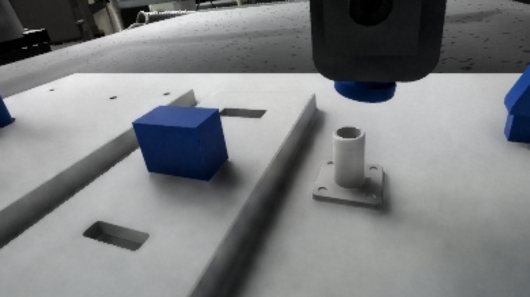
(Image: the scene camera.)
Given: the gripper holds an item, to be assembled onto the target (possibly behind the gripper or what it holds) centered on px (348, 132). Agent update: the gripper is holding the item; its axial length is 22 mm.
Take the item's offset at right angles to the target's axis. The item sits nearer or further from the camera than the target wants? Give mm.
Nearer, 2 mm.

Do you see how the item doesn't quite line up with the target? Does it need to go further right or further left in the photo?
It needs to go further left.

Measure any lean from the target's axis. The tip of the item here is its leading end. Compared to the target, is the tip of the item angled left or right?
Left.

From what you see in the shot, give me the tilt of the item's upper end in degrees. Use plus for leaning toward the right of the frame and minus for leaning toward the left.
9°
